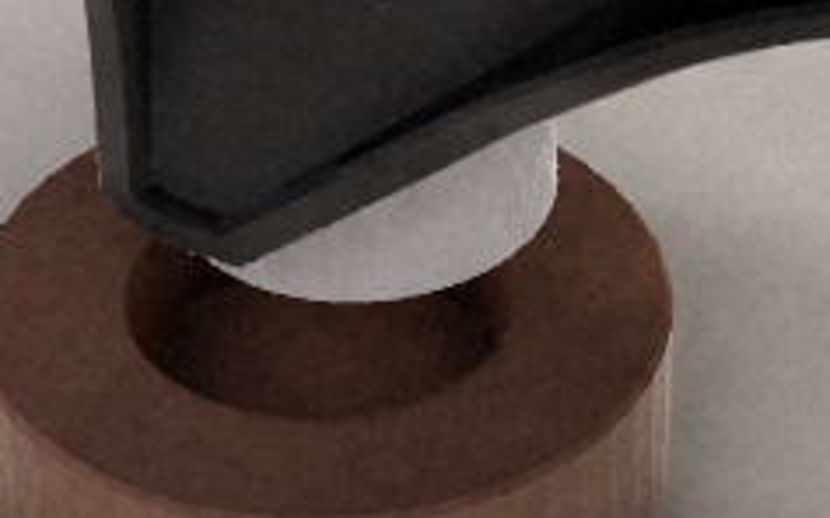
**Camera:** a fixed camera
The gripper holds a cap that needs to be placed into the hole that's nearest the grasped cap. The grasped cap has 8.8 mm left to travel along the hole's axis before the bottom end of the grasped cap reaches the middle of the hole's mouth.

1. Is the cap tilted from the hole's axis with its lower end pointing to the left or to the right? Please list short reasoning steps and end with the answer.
Lower end at (365, 188)
10 mm back along its center line: (358, 85)
If it were straight, that would be at (364, 86)
The difference has a component of 5.6 px to the left
At about 12.85 px/mm, that's 5.6 / 12.85 = 0.4 mm
Its tail end leans asin(0.4 / 10) = 2° that way, so its lower end points to the right
Answer: Right

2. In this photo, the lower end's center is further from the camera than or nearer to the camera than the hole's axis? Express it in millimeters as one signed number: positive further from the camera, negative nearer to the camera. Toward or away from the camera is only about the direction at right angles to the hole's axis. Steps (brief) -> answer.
Lower end at (365, 188), hole at (318, 296)
Gap along the axis ≈ 8.8 mm
Pushed straight in, it lands at (366, 275)
Its miss has a component of 19.2 px further from the camera
Scale that way ≈ 7.73 px/mm
Offset = 19.2 / 7.73 = 2.5 mm
Answer: 2.5

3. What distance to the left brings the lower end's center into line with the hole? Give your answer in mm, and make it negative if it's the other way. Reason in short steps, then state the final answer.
Lower end at (365, 188), hole at (318, 296)
Gap along the axis ≈ 8.8 mm
Pushed straight in, it lands at (366, 275)
Its miss has a component of 48.6 px to the right
Scale that way ≈ 12.56 px/mm
Offset = 48.6 / 12.56 = 3.9 mm
Answer: 3.9
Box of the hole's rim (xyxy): [124, 178, 514, 419]
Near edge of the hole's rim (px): (319, 419)
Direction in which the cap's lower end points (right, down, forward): [0.11, 0.77, 0.63]
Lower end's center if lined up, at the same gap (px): (316, 208)
